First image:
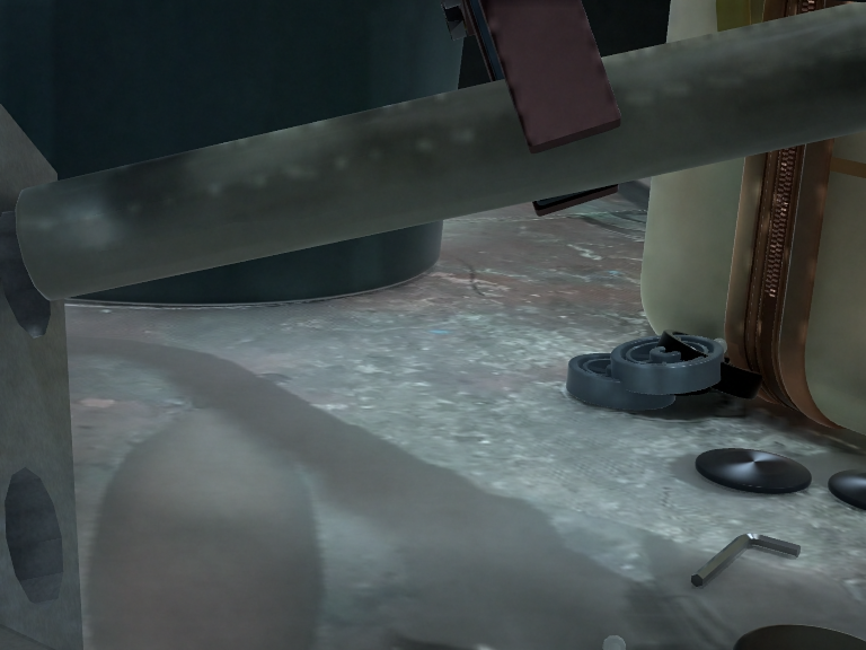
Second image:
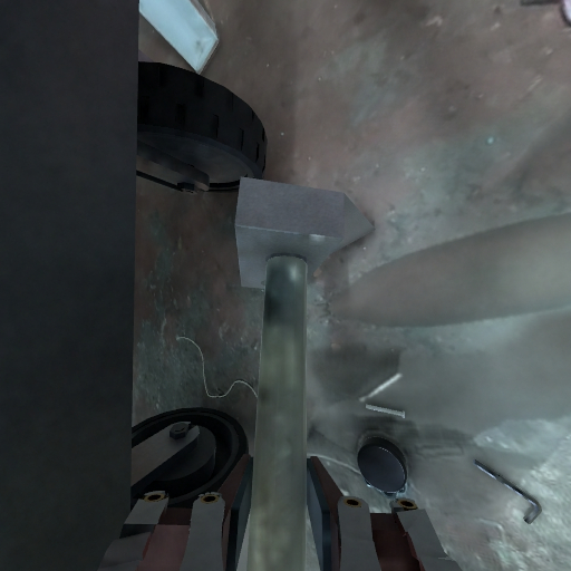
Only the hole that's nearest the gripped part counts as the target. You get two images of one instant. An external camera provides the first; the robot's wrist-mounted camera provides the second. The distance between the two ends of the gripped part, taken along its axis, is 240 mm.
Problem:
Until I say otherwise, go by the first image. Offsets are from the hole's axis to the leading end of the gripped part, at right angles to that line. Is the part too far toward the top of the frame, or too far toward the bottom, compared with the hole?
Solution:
Too far toward the top

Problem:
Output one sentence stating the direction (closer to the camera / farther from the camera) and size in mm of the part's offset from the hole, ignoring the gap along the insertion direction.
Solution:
The part is 2.5 mm farther from the camera.
